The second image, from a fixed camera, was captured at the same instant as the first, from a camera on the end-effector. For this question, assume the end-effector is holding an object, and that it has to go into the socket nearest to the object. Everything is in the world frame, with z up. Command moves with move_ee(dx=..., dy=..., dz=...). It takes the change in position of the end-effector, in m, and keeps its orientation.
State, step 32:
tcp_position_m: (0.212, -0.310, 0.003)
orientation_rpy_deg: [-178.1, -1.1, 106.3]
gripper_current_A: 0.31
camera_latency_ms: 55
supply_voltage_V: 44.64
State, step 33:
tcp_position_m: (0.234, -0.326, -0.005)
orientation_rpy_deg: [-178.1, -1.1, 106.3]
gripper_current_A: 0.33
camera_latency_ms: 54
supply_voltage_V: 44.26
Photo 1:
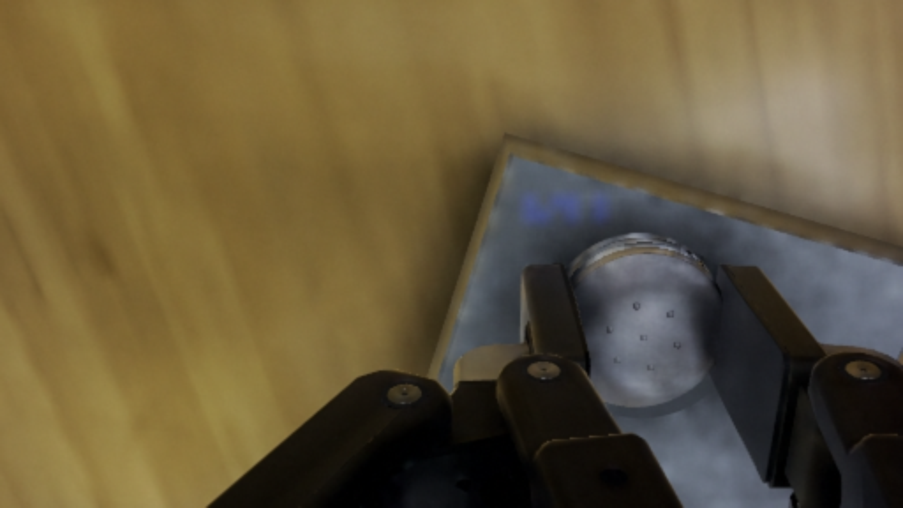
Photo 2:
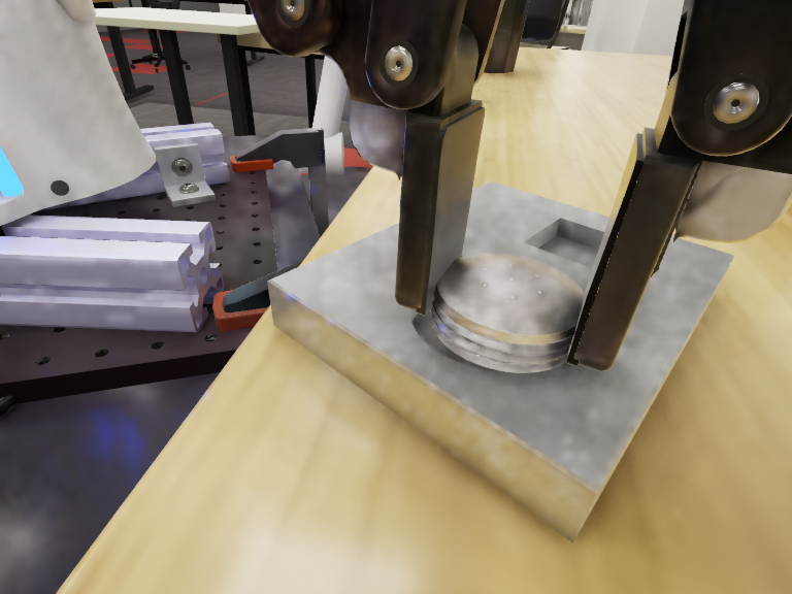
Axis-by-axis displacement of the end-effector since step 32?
(0.022, -0.016, -0.008)

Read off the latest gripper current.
0.33 A
